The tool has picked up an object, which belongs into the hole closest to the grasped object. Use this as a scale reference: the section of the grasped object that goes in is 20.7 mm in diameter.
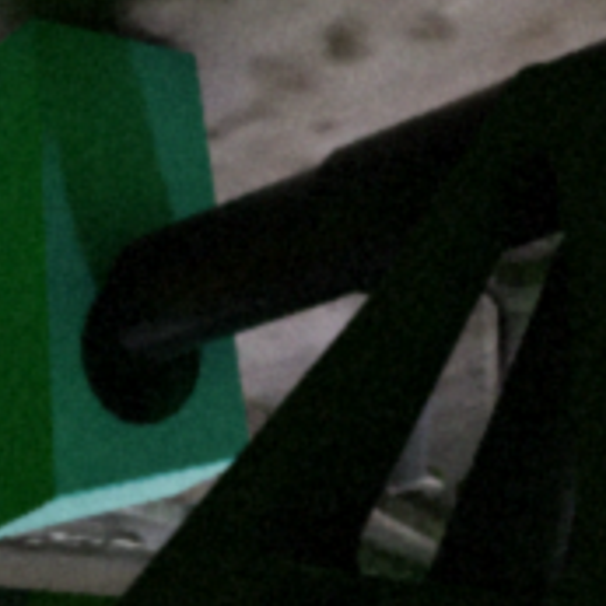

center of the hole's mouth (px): [144, 346]
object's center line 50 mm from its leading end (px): [380, 210]
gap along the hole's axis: 2.0 mm
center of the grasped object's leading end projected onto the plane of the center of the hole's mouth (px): [145, 300]
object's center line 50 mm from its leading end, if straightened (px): [368, 172]
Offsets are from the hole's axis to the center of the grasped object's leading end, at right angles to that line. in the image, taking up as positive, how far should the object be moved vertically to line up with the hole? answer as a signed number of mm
-6.7 mm
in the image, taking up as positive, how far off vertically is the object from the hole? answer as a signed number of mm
+6.7 mm
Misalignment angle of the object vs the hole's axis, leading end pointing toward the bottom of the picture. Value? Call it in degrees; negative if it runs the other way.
-7
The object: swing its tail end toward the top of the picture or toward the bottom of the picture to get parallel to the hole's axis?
up
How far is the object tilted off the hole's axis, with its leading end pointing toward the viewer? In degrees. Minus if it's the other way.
-1
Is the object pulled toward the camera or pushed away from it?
pushed
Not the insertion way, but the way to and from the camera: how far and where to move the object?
3.8 mm closer to the camera
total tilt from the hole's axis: 7°
